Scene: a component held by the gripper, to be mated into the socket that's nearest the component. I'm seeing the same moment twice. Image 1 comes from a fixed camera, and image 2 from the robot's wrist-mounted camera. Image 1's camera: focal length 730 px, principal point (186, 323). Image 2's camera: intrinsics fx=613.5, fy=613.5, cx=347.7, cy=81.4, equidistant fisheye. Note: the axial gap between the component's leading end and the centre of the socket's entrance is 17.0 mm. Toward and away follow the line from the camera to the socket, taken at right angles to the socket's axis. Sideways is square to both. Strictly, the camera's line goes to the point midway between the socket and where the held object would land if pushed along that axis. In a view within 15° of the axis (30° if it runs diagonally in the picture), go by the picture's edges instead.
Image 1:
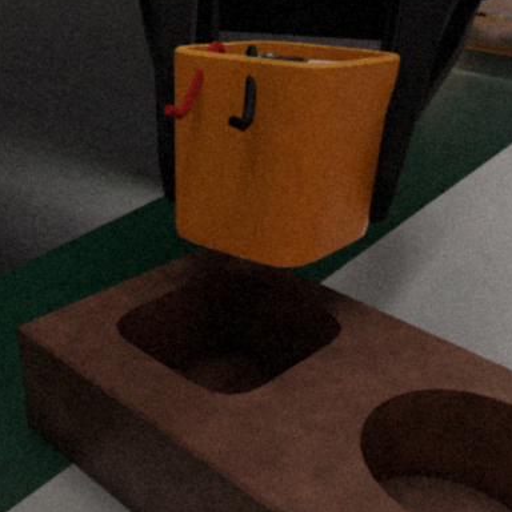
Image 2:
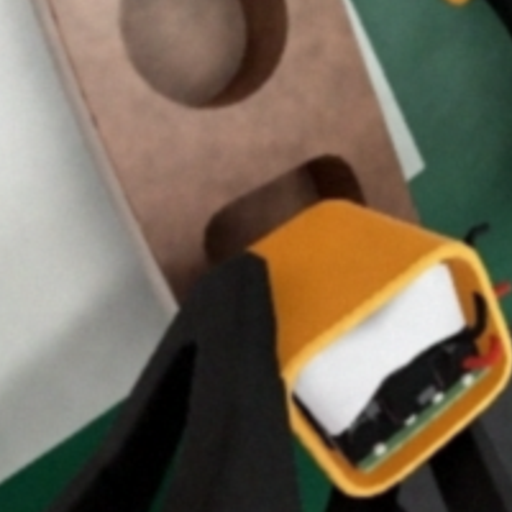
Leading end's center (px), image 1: (271, 236)
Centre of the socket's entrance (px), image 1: (229, 325)
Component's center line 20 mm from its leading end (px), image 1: (281, 132)
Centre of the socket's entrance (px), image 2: (301, 255)
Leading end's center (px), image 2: (303, 294)
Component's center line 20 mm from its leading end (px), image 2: (360, 340)
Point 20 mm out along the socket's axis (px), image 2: (355, 276)
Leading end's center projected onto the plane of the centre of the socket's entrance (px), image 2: (262, 273)
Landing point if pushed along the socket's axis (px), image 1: (264, 310)
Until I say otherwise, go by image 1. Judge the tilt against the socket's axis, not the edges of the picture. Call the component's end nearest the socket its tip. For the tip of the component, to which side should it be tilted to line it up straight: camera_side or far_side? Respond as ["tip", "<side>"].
["tip", "far_side"]
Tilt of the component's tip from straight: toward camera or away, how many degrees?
Toward, 7°
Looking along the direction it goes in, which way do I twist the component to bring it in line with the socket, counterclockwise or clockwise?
Twist it 7° clockwise.
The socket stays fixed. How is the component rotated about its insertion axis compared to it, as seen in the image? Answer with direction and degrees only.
counterclockwise 7 degrees
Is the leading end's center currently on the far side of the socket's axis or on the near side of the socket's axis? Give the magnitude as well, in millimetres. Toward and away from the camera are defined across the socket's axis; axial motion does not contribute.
7 mm to the far side
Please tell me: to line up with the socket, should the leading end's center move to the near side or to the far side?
Near side
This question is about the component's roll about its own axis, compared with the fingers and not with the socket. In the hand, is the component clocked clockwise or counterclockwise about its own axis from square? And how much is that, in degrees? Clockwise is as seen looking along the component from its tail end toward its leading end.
29° clockwise
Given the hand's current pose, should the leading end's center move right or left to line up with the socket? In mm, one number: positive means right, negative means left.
-7
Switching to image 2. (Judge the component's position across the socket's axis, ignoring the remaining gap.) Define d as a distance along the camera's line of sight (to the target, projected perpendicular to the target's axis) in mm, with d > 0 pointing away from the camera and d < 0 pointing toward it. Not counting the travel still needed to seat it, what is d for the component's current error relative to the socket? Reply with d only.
-7
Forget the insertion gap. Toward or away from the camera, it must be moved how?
Away from the camera
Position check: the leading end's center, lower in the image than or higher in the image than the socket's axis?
Lower
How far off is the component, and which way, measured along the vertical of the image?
7 mm toward the bottom
